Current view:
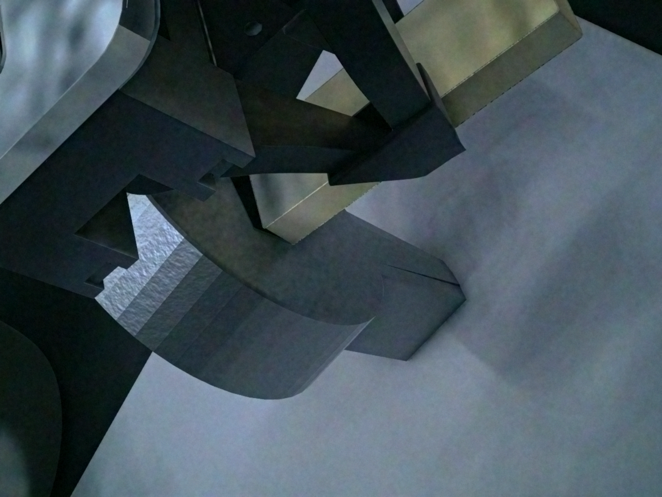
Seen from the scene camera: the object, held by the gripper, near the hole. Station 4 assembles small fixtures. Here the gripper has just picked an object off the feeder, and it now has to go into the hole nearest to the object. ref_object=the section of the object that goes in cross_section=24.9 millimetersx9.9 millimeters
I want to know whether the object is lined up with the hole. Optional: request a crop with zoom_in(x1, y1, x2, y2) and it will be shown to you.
zoom_in(160, 0, 560, 400)
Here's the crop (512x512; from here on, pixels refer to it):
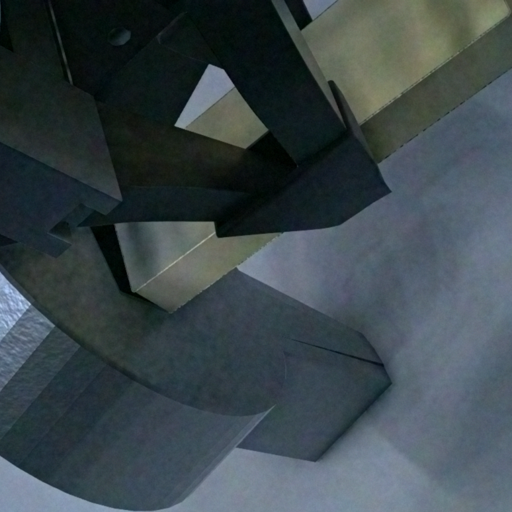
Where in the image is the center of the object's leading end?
(136, 253)
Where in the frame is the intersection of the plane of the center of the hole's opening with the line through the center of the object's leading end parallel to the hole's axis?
(127, 264)
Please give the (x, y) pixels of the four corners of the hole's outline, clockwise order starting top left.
(75, 196), (121, 216), (167, 309), (120, 291)
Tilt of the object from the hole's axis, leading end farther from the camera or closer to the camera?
Farther
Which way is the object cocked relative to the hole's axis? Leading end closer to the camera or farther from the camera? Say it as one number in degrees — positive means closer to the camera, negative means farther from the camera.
-1.9
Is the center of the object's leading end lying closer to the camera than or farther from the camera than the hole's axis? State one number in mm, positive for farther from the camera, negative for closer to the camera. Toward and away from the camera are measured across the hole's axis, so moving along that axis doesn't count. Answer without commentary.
-2.5
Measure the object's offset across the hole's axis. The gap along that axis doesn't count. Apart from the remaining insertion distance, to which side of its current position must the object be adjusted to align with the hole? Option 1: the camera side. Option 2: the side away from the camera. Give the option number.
2
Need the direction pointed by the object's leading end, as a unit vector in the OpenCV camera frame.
[-0.75, 0.54, 0.38]
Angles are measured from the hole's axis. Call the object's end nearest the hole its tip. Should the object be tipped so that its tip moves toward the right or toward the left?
Its tip should move toward the right.
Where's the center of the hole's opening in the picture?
(120, 252)
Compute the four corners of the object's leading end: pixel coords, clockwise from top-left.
(104, 192), (140, 215), (169, 316), (131, 294)
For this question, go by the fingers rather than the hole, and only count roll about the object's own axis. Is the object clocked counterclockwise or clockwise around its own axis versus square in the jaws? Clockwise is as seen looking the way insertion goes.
Clockwise
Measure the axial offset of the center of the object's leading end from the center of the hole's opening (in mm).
2.8 mm
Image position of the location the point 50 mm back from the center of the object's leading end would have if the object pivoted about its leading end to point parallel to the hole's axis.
(318, 37)
